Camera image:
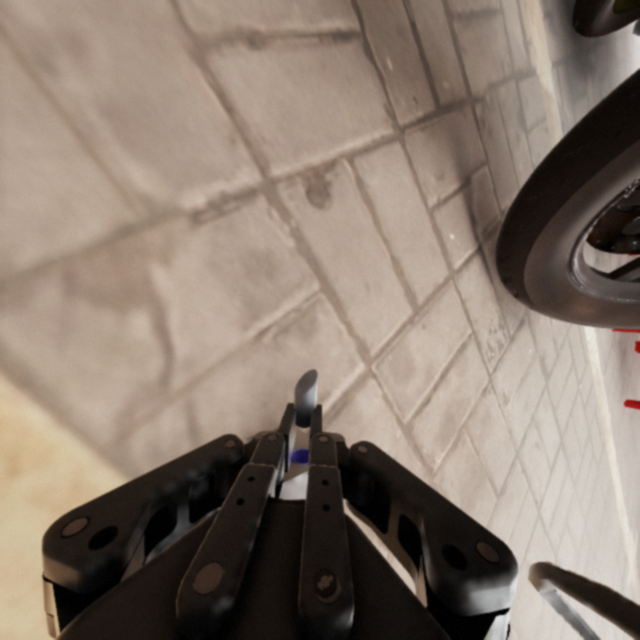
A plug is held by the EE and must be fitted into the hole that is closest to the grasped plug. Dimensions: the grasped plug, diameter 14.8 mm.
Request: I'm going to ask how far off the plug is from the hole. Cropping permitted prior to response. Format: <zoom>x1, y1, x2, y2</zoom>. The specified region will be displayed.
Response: <zoom>240, 350, 390, 500</zoom>
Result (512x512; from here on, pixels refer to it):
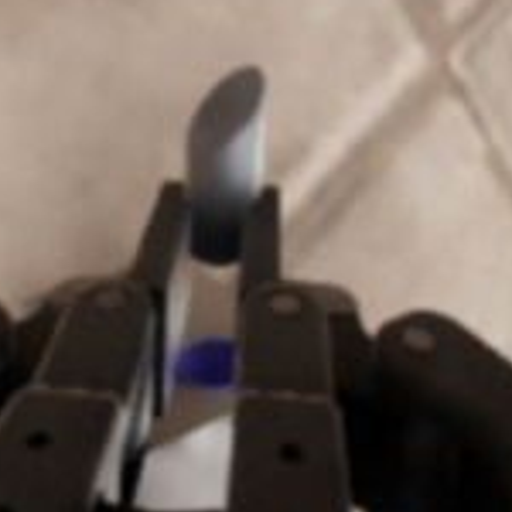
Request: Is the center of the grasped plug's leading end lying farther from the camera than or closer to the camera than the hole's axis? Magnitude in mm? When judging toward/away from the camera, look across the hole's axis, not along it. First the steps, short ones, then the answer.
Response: Leading end at (218,249), hole at (216,362)
Gap along the axis ≈ 23.1 mm
Pushed straight in, it lands at (213,367)
Its miss has a component of 5.0 px closer to the camera
Scale that way ≈ 3.07 px/mm
Offset = 5.0 / 3.07 = 1.6 mm
Answer: closer, 1.6 mm
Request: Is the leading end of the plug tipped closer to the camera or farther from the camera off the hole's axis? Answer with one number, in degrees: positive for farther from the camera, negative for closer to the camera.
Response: 10
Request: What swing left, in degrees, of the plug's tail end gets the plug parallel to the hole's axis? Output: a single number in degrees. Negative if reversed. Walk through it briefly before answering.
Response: Leading end at (218,249)
30 mm back along its center line: (225,106)
If it were straight, that would be at (226,97)
The difference has a component of 0.2 px left
At about 5.12 px/mm, that's 0.2 / 5.12 = 0.0 mm
Its tail end leans asin(0.0 / 30) = 0° that way
Answer: 0
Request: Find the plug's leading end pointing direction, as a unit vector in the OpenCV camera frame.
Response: [-0.05, 0.99, 0.16]
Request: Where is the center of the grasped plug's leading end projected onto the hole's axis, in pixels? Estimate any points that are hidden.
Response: (221,245)
